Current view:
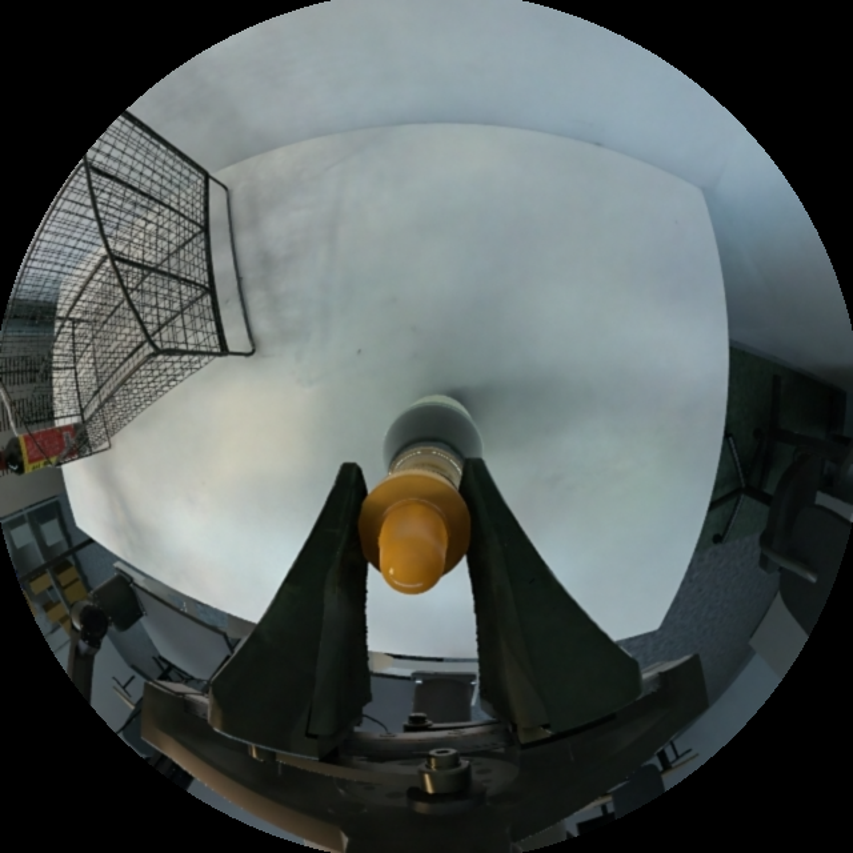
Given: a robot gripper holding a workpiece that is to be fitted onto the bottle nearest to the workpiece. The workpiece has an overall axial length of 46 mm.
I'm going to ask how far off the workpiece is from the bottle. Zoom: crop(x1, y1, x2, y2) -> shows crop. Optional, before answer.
crop(290, 420, 590, 720)
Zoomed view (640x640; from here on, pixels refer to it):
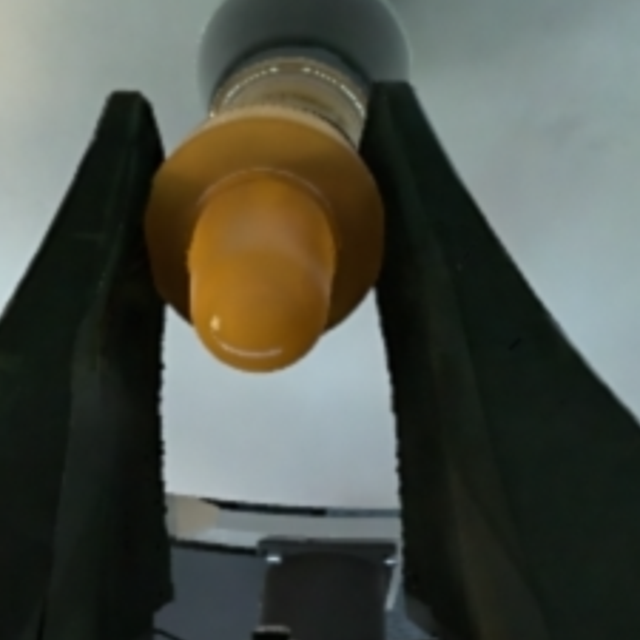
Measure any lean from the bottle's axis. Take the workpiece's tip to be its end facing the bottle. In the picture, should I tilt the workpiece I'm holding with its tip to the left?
No
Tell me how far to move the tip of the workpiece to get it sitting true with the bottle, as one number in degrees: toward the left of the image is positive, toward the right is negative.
-2°
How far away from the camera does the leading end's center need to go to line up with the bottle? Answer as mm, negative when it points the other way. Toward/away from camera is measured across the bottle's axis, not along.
-1.9
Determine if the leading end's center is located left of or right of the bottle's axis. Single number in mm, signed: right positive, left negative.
-1.9
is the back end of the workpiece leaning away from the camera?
no
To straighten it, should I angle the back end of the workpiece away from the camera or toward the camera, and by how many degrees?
Away from the camera, 14 degrees
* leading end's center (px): (265, 205)
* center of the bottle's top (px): (283, 183)
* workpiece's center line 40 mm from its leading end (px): (259, 303)
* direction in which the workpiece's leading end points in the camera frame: [-0.02, 0.08, 1.00]
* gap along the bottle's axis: 5.0 mm
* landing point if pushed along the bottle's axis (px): (268, 191)
